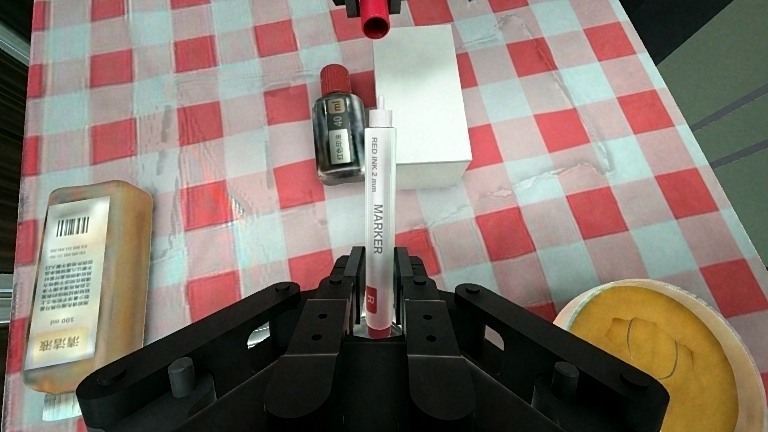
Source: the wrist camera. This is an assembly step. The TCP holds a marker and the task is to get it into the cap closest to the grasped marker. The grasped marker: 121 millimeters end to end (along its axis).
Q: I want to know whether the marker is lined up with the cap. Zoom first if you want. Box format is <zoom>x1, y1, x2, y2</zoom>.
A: <zoom>290, 0, 500, 210</zoom>
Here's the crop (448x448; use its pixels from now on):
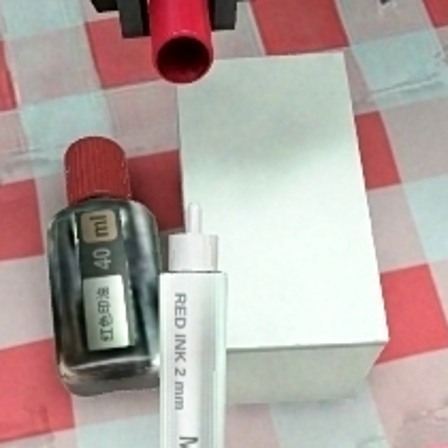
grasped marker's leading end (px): (194, 201)
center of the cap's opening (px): (183, 60)
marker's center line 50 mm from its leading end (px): (192, 435)
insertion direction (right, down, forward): [-0.08, -0.96, 0.25]
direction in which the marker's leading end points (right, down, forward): [0.01, -0.97, -0.23]
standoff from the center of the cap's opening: 0.0368 m
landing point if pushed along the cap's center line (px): (181, 60)
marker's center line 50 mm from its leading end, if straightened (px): (215, 428)
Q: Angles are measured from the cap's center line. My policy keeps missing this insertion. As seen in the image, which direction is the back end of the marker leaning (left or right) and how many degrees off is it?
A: Left, 6 degrees
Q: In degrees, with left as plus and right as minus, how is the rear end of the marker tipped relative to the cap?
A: +6°
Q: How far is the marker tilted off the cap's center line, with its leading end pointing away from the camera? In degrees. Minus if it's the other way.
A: -28
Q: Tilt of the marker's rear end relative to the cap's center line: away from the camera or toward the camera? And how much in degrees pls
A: away, 28°
